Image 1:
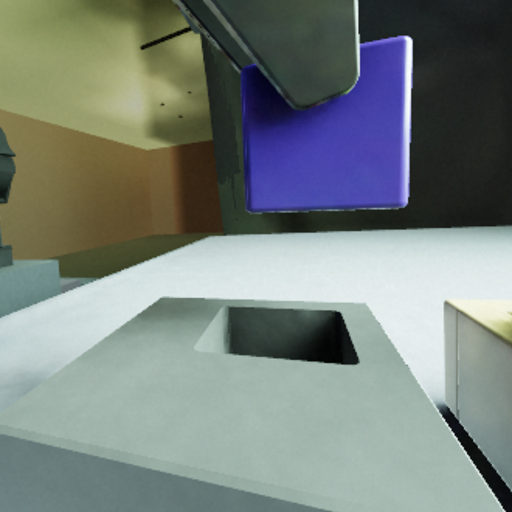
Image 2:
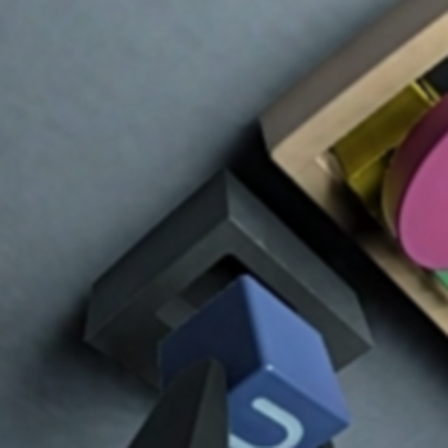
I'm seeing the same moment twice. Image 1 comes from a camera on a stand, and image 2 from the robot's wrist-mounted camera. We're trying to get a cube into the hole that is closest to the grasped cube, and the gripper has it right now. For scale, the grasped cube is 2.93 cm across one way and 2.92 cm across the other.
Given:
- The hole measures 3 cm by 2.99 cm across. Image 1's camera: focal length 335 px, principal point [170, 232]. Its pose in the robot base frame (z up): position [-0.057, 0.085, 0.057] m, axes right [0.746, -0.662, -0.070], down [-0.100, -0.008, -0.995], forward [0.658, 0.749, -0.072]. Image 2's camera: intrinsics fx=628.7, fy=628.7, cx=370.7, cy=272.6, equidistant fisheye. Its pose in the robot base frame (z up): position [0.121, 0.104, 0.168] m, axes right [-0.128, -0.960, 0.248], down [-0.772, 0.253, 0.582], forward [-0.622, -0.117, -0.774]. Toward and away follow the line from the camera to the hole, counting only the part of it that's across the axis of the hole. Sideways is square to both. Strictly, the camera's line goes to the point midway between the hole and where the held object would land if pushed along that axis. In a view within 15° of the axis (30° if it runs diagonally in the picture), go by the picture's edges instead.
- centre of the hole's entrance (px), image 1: [274, 328]
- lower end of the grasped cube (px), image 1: [317, 205]
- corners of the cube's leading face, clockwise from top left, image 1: [244, 213], [259, 204], [376, 199], [410, 208]
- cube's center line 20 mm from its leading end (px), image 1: [316, 117]
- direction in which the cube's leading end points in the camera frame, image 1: [0.07, 0.99, 0.13]
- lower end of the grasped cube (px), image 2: [240, 339]
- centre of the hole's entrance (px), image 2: [227, 313]
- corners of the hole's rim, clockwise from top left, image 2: [153, 314], [229, 251], [299, 311], [225, 366]
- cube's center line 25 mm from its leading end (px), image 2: [257, 419]
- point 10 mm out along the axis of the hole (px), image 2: [229, 336]
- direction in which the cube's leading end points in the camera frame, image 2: [-0.30, -0.60, 0.74]
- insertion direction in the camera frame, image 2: [-0.25, -0.58, 0.77]
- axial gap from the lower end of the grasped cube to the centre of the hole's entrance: 26.7 mm
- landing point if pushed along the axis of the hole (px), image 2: [231, 274]
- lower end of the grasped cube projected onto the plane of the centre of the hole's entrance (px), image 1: [321, 317]
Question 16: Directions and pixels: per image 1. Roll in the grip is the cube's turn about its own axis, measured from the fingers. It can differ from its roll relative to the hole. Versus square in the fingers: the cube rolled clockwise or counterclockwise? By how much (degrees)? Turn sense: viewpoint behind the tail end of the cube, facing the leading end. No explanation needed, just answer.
clockwise, 2°
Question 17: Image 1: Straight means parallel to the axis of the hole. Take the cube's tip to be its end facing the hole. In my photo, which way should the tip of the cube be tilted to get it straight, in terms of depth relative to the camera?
Toward the camera
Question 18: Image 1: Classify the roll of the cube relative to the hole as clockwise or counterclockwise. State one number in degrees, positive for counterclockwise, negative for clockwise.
0
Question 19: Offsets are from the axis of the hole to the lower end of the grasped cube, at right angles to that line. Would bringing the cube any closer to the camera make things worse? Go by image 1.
No
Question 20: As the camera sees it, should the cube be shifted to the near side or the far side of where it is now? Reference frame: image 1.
the near side
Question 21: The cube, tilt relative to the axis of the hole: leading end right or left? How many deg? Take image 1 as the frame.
left, 1°
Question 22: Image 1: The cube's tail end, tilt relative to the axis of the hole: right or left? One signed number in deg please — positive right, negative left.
1
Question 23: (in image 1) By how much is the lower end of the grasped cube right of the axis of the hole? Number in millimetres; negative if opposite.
10.3
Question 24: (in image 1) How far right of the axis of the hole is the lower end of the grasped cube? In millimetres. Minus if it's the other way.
10.3
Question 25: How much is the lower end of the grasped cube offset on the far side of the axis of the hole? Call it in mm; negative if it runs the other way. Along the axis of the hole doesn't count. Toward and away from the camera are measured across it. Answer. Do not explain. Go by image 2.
-13.3
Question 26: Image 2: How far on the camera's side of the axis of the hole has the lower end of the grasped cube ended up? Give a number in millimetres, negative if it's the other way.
13.3
